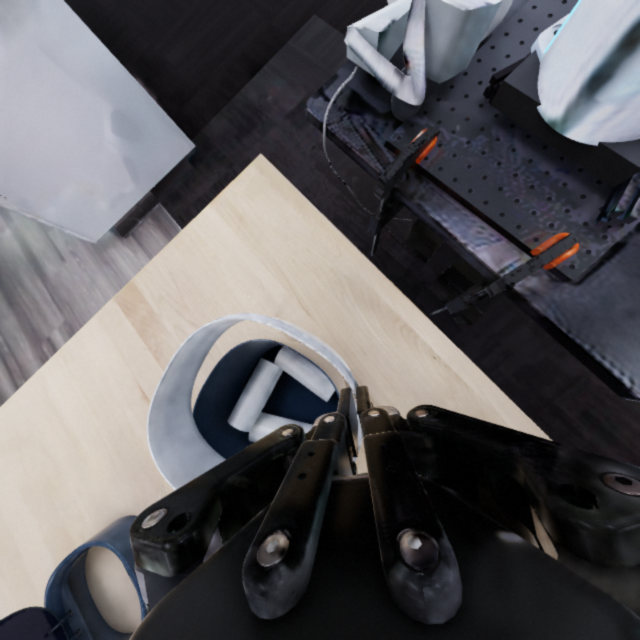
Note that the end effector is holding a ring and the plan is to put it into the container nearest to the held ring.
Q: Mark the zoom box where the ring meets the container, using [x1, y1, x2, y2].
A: [150, 210, 480, 540]
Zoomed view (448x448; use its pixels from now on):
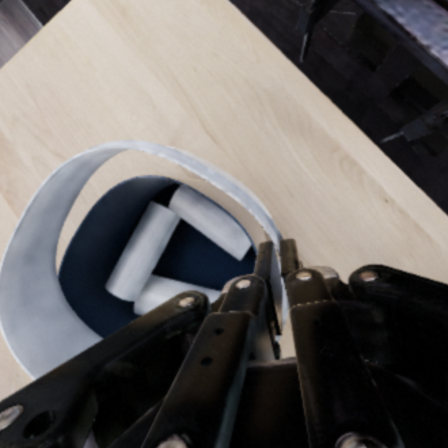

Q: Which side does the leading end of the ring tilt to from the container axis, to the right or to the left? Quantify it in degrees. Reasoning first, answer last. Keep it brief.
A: Leading end at (163, 260)
30 mm back along its center line: (143, 286)
If it were straight, that would be at (140, 275)
The difference has a component of 2.9 px to the right
At about 1.95 px/mm, that's 2.9 / 1.95 = 1.5 mm
Its back end leans asin(1.5 / 30) = 3° that way, so its leading end points to the left
Answer: 3 degrees left

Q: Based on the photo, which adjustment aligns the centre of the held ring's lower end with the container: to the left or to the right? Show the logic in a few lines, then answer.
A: Leading end at (163, 260), container at (154, 283)
Gap along the axis ≈ 24.4 mm
Pushed straight in, it lands at (177, 251)
Its miss has a component of 21.7 px to the right
Scale that way ≈ 1.45 px/mm
Offset = 21.7 / 1.45 = 15.0 mm
Answer: left

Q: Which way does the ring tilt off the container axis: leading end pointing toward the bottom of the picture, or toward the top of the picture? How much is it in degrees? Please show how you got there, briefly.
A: Leading end at (163, 260)
30 mm back along its center line: (143, 286)
If it were straight, that would be at (140, 275)
The difference has a component of 11.1 px toward the bottom of the picture
At about 2.15 px/mm, that's 11.1 / 2.15 = 5.2 mm
Its back end leans asin(5.2 / 30) = 10° that way, so its leading end points toward the top of the picture
Answer: 10 degrees up

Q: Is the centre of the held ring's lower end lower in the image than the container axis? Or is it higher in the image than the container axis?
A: higher

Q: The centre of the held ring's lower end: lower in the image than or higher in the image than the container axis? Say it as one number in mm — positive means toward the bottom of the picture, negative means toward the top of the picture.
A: -20.9

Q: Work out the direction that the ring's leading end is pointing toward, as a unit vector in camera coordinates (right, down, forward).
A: [0.11, -0.06, 0.99]

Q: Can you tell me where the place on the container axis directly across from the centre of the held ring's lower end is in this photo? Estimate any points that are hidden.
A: (137, 296)

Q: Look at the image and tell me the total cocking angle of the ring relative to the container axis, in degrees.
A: 10
